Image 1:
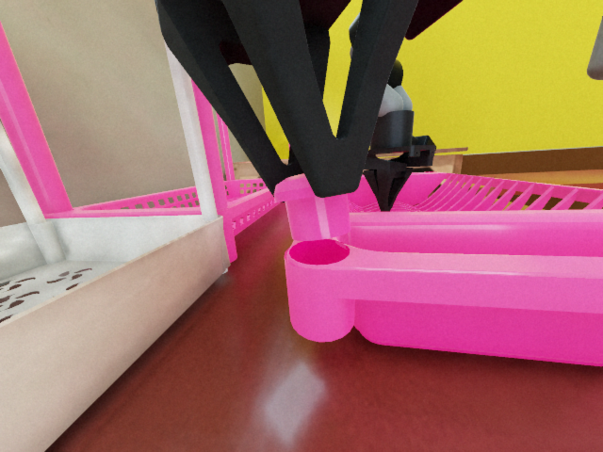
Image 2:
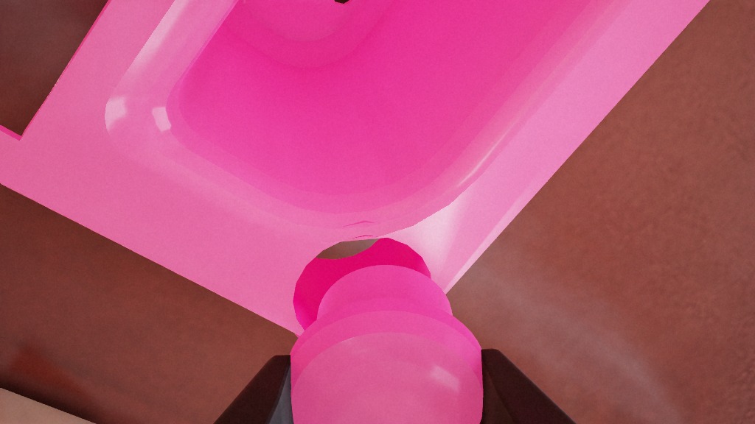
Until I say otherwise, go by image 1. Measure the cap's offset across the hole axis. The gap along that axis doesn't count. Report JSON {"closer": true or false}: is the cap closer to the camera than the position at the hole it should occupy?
{"closer": true}
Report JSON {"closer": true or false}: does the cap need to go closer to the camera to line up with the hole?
{"closer": false}
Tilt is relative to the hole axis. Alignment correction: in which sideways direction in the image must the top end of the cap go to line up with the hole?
Right
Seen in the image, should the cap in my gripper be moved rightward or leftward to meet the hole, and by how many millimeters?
Leftward, 1 mm
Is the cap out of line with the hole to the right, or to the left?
right
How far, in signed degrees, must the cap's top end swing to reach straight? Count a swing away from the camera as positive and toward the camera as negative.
-9°
